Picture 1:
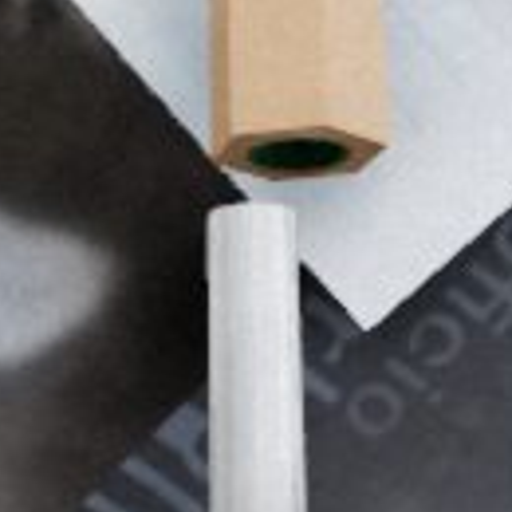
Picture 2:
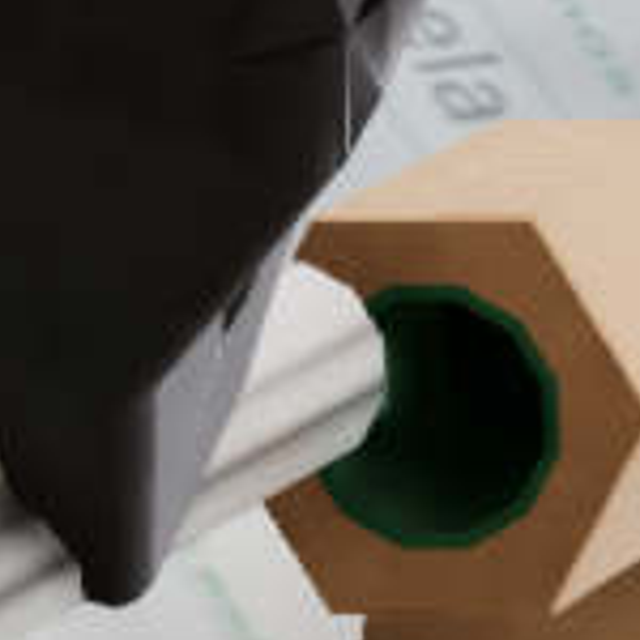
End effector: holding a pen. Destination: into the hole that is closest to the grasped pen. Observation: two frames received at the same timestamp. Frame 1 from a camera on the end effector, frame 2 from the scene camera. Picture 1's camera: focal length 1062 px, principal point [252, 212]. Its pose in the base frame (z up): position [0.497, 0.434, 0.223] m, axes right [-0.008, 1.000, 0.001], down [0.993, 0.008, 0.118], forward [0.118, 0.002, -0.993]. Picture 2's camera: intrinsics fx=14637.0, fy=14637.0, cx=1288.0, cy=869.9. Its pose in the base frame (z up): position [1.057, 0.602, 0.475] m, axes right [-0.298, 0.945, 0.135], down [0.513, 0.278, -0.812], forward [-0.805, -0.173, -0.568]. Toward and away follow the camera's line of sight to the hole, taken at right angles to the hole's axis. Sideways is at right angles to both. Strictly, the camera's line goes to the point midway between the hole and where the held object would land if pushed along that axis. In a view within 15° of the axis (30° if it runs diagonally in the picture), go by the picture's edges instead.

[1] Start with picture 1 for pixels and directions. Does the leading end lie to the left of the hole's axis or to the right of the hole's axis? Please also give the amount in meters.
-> 0.0056 m left
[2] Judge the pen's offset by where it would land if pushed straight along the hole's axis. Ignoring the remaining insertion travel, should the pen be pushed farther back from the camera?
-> Yes.
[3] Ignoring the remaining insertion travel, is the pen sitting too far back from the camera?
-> No.
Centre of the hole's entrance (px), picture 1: [298, 155]
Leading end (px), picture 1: [252, 215]
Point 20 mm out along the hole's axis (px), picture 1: [304, 322]
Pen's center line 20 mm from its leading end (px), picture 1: [255, 390]
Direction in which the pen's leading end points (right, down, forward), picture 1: [-0.02, -0.96, 0.27]
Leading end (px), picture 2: [281, 367]
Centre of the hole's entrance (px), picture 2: [430, 417]
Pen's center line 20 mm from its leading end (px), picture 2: [164, 430]
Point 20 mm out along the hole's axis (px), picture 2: [317, 482]
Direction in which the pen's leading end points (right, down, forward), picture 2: [0.20, -0.17, 0.96]
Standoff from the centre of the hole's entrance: 0.0078 m
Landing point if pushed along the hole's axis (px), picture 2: [326, 343]
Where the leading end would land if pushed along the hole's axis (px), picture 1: [250, 150]
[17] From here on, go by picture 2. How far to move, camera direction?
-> 2.7 mm toward the camera.
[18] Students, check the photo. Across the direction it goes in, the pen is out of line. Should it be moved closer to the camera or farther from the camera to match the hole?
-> Closer
